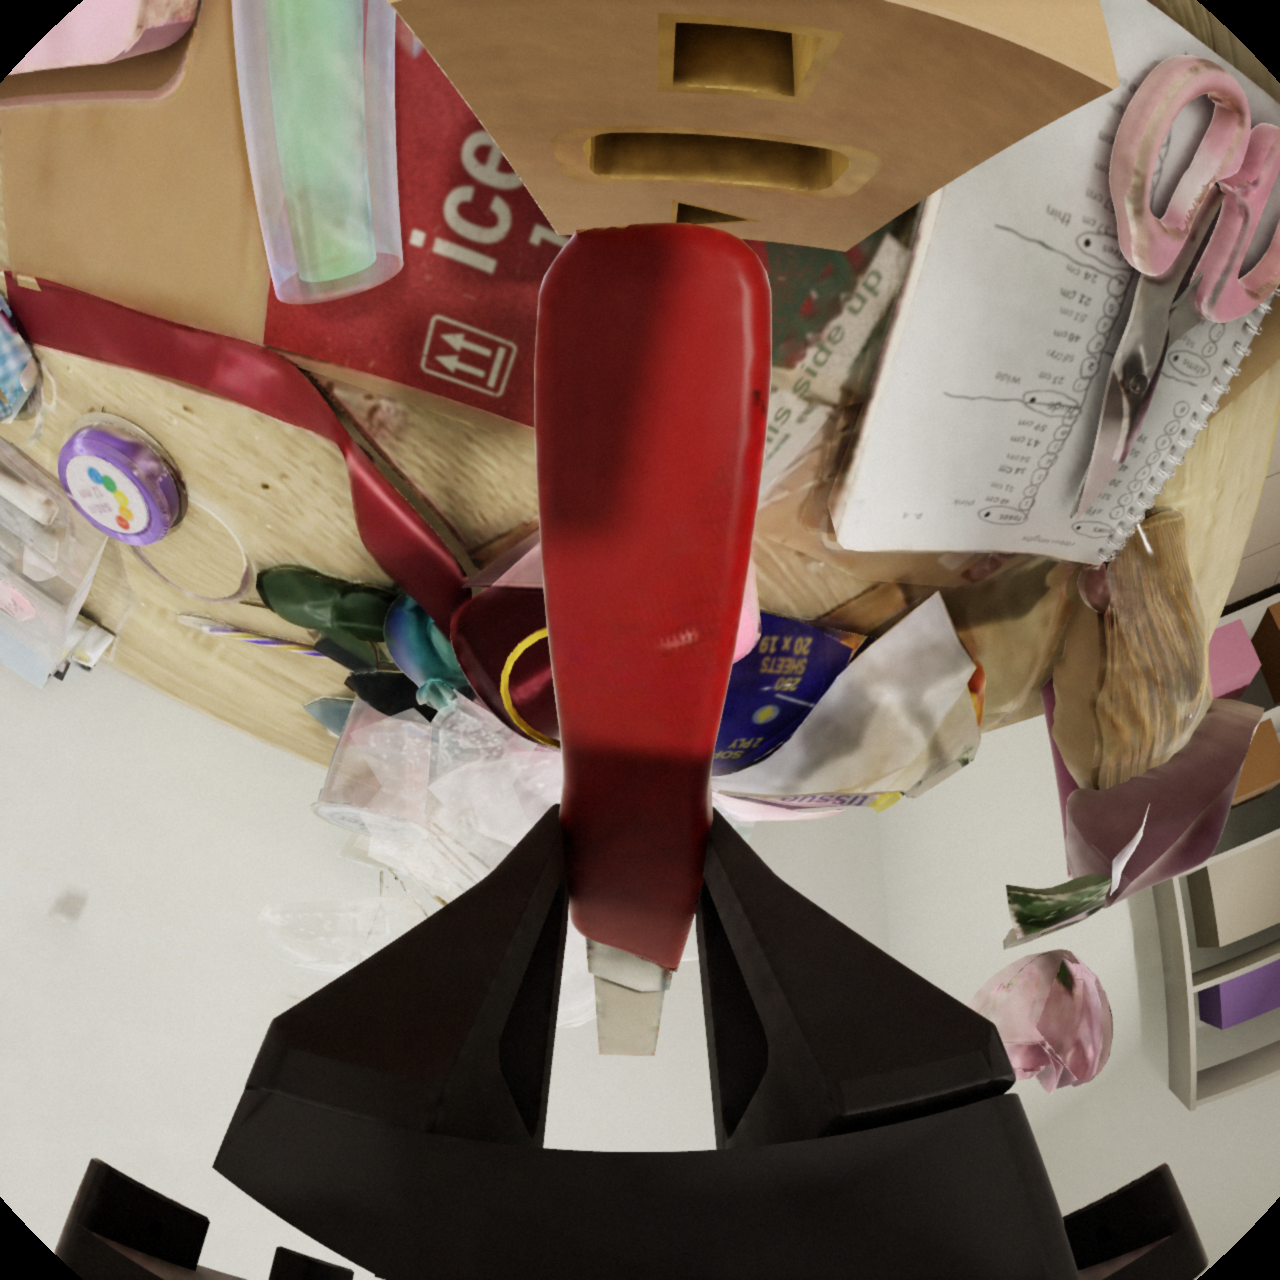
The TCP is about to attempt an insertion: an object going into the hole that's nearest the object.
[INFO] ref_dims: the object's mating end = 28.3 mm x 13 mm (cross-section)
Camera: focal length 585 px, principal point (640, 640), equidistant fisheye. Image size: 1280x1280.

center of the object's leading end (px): (658, 227)
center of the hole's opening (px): (715, 161)
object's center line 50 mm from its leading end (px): (644, 604)
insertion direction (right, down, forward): [0.02, -0.91, -0.40]
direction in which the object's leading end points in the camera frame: [0.03, -0.88, -0.48]

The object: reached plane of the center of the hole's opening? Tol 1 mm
no
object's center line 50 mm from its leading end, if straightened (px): (648, 617)
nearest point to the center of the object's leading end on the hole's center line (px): (714, 229)
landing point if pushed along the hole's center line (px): (659, 158)

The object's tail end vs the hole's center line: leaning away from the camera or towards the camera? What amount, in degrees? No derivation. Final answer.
away, 4.9°

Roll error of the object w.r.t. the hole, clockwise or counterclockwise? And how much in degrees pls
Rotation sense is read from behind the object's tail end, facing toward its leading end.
counterclockwise, 8.7°

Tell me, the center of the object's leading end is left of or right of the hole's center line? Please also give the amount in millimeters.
left, 6.7 mm

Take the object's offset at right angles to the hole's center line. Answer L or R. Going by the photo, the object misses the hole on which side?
L

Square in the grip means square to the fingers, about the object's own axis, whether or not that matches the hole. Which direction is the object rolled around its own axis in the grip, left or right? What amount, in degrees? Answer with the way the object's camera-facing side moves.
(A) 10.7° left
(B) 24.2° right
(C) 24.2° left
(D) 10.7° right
A

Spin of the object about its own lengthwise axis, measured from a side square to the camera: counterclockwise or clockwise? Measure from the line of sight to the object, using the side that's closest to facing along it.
counterclockwise

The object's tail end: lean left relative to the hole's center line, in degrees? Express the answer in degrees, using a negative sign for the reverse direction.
0.8
